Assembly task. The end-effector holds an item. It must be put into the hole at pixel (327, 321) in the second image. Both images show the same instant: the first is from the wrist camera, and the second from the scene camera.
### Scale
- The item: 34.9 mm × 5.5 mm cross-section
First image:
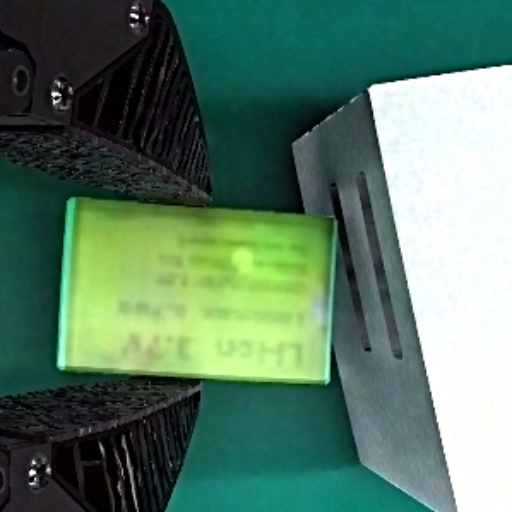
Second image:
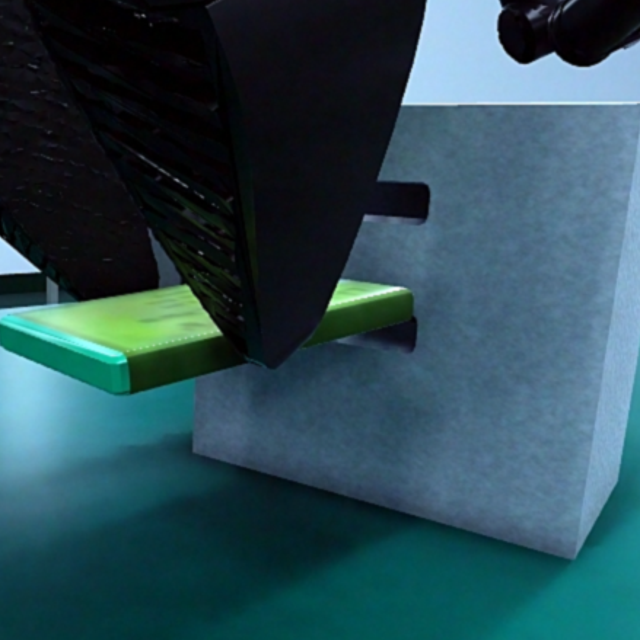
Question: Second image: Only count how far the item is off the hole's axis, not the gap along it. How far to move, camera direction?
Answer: 8 mm away from the camera.

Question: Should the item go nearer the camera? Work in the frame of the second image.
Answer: No

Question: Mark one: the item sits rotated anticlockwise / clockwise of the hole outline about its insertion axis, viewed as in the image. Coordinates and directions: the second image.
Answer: anticlockwise

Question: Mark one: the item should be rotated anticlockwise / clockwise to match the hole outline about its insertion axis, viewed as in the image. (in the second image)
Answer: clockwise

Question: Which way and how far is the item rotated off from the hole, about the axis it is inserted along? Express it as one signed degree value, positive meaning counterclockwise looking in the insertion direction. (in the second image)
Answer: +2°

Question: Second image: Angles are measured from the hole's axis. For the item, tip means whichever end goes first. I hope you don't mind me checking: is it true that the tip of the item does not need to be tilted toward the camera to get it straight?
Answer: Yes

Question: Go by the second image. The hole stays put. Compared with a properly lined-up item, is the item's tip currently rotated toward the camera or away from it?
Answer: The tip is rotated 17° toward the camera.

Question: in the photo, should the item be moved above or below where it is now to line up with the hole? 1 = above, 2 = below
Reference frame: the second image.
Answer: 2

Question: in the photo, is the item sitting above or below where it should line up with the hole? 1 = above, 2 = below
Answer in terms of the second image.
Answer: 1
